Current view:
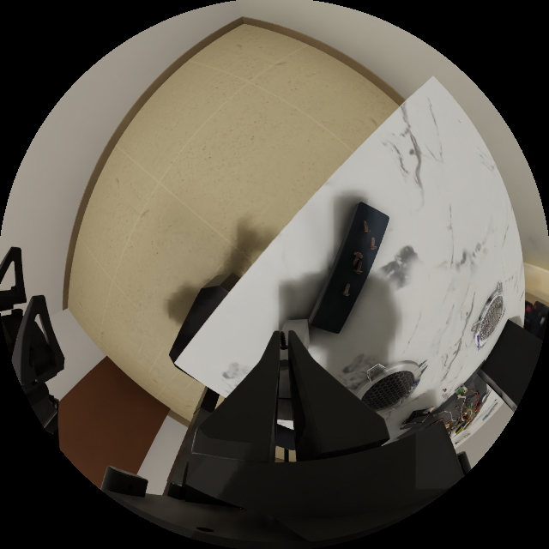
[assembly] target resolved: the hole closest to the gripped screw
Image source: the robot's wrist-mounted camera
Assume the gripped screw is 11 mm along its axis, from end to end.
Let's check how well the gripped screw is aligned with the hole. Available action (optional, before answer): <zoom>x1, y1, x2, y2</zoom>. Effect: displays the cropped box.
<zoom>240, 310, 340, 410</zoom>
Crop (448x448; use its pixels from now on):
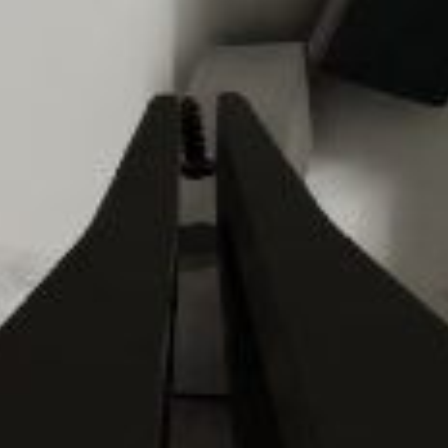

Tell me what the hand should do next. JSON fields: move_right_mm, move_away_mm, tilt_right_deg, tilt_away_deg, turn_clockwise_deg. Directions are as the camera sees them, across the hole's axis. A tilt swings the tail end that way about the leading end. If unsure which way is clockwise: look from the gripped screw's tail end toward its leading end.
{"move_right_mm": -2.7, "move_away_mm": 7.2, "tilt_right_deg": -1, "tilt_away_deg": -20, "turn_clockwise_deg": 0}
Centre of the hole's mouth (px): (191, 245)
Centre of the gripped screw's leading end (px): (198, 176)
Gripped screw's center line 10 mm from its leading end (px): (188, 105)
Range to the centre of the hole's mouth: 13.4 cm
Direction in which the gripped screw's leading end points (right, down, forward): [0.14, 0.99, -0.09]
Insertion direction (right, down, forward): [0.15, 0.96, 0.25]
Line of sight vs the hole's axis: 48°
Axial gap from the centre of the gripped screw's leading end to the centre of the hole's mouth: 18.7 mm
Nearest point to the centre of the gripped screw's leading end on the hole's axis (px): (174, 149)
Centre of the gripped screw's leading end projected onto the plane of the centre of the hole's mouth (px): (214, 274)
